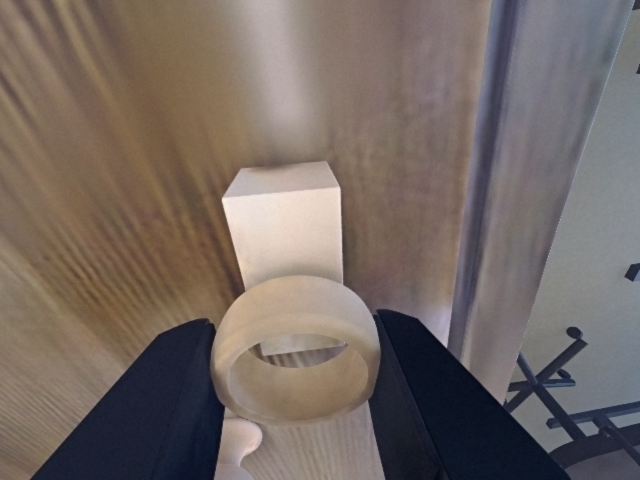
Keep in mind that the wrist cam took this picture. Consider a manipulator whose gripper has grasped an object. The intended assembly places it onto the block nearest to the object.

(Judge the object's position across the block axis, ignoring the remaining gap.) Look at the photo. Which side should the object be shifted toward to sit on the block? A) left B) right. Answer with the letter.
A
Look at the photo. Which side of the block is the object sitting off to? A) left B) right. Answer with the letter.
B
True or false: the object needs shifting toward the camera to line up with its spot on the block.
True
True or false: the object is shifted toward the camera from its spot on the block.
False
